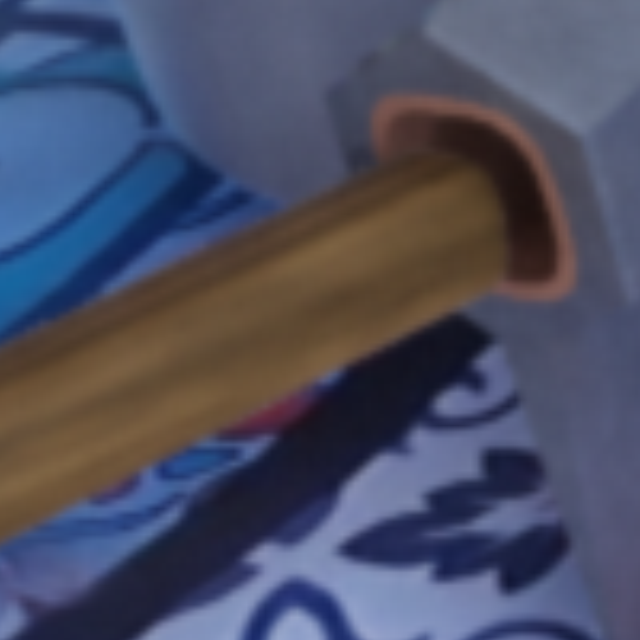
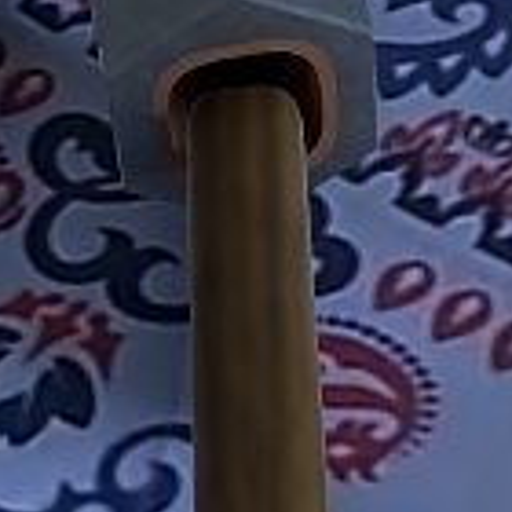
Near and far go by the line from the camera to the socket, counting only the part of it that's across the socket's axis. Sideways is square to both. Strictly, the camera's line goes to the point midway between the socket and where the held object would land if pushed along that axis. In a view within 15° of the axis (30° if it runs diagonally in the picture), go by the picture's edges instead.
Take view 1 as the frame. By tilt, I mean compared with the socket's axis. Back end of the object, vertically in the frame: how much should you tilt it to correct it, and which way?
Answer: 11°, down
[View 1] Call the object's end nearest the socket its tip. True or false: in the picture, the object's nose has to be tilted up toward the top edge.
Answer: True
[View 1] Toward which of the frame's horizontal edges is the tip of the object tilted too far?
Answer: Toward the bottom edge
